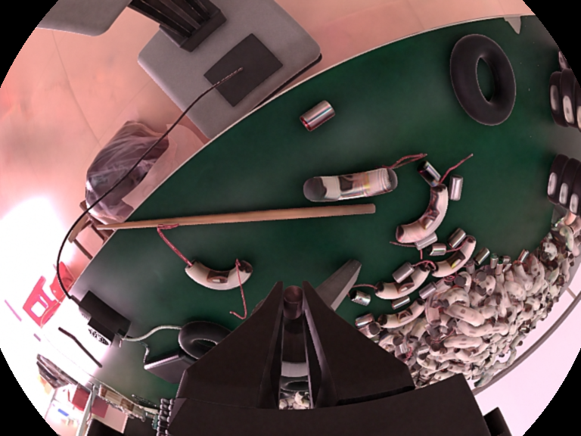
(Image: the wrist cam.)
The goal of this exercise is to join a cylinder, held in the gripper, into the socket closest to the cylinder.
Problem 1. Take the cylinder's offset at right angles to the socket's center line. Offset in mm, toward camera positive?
-5.1 mm
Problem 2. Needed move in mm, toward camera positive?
5.1 mm
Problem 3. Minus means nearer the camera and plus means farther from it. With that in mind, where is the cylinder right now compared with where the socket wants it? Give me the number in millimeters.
+5.1 mm
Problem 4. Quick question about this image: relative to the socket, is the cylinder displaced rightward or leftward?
It's displaced leftward.
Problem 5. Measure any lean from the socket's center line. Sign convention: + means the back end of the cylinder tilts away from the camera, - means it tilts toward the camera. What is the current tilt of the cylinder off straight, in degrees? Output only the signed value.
-8
